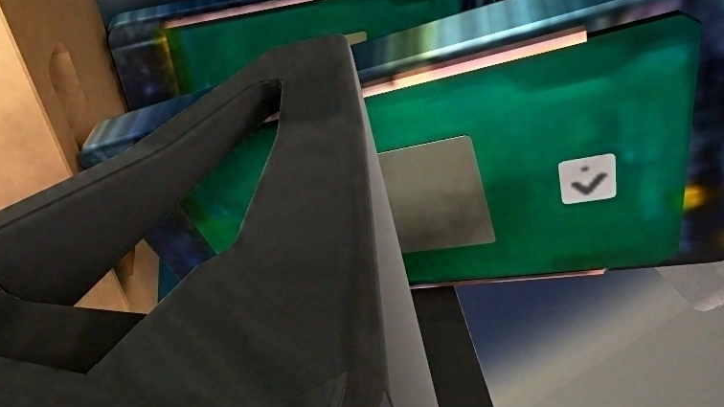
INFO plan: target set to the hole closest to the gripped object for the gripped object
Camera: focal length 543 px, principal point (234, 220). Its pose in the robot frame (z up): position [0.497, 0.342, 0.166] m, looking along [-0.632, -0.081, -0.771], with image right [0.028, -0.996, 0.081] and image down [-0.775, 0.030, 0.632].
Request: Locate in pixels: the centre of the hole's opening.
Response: (100, 168)
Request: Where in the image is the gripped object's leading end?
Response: (148, 222)
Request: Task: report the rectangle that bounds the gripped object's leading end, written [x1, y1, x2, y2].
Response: [74, 132, 203, 299]
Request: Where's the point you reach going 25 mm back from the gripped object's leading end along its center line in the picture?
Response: (239, 206)
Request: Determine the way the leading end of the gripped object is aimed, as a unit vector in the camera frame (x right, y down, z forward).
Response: [-0.87, 0.14, 0.47]
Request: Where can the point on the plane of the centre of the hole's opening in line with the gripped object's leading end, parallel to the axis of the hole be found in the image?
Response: (110, 228)
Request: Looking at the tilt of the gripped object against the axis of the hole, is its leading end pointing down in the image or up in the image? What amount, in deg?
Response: 1° down
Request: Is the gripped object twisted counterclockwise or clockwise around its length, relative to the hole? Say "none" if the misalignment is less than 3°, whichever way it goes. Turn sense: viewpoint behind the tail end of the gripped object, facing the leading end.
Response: Counterclockwise
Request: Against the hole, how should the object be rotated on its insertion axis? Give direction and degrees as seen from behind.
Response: Clockwise 5°
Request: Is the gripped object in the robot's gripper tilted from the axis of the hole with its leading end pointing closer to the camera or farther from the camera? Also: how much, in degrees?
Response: 26° farther
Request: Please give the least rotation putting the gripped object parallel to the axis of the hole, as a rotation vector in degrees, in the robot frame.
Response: [20, 4, -16]
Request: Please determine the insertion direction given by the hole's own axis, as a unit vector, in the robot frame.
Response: [-0.19, 0.98, 0.00]
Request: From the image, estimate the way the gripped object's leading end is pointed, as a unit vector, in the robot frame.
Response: [-0.43, 0.83, -0.35]
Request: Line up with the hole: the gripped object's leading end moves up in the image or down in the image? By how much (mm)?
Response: 14.6 mm up
